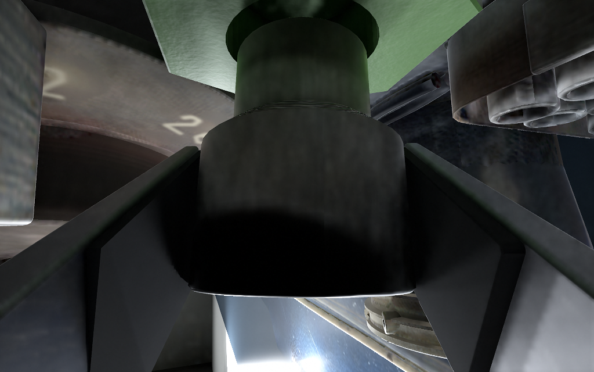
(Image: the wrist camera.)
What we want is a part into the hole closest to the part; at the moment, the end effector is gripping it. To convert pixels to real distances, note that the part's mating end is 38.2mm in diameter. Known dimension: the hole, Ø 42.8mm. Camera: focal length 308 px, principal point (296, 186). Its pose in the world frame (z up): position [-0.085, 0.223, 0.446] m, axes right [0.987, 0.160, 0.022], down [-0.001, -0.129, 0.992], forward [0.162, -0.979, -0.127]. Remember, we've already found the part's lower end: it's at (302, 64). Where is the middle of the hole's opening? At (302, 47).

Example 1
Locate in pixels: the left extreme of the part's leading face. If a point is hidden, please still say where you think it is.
(238, 65)
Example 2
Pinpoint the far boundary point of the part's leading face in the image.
(302, 98)
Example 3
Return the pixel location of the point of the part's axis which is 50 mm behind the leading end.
(301, 231)
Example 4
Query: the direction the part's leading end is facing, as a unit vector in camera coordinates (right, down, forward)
[0.01, -0.97, 0.26]
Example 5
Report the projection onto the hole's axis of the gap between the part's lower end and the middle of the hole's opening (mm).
2.7 mm
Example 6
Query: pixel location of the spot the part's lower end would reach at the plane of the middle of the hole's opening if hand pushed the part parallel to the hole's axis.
(301, 56)
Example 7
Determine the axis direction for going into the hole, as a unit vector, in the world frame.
[0.00, 0.00, -1.00]
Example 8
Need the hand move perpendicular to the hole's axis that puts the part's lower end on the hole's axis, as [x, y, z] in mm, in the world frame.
[-0.7, 4.6, 0.0]
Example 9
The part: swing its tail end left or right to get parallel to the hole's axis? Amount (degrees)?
right, 1.4 degrees
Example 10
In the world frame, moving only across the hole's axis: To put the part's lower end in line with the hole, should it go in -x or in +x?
-x
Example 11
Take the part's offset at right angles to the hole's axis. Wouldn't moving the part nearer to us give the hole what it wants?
Yes
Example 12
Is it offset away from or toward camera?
Away
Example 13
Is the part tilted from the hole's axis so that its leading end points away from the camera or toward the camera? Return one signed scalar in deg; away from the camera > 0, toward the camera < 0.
7.8
